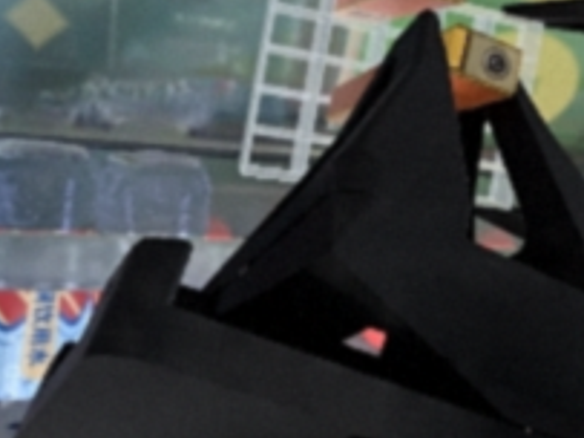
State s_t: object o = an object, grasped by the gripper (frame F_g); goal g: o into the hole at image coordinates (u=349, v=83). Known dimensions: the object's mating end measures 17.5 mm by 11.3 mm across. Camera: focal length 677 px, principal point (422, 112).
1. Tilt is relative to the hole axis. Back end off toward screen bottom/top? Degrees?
Toward screen top, 11°
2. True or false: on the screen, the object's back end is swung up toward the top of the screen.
True
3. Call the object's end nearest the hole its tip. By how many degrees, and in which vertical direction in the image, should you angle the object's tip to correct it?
11° up
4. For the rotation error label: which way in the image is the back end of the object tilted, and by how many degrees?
Right, 7°
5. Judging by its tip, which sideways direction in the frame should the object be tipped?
Right
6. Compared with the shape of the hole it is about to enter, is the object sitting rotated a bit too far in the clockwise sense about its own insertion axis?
Yes
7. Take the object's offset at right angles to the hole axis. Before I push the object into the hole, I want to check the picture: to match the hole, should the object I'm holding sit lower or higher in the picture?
higher
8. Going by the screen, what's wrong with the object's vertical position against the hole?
It's low
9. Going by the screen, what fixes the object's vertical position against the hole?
Bring it higher
